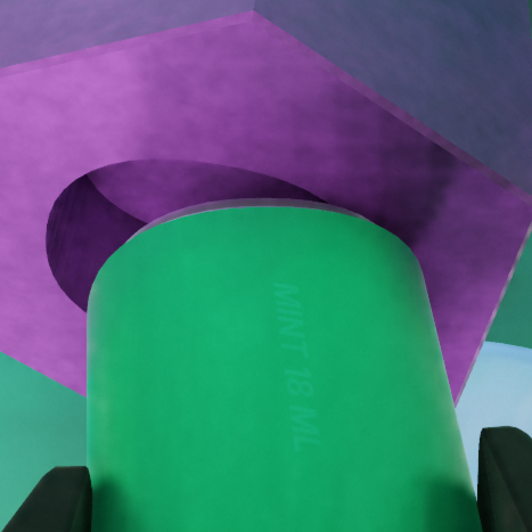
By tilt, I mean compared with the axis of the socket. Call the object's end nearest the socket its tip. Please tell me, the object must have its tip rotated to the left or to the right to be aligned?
To the right.
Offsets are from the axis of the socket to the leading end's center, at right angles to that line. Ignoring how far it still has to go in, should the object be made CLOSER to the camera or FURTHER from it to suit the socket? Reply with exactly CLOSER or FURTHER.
FURTHER
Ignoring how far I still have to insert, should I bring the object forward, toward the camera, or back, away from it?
I should bring it back.
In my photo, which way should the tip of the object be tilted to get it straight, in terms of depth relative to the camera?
Toward the camera
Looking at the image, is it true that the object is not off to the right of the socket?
No
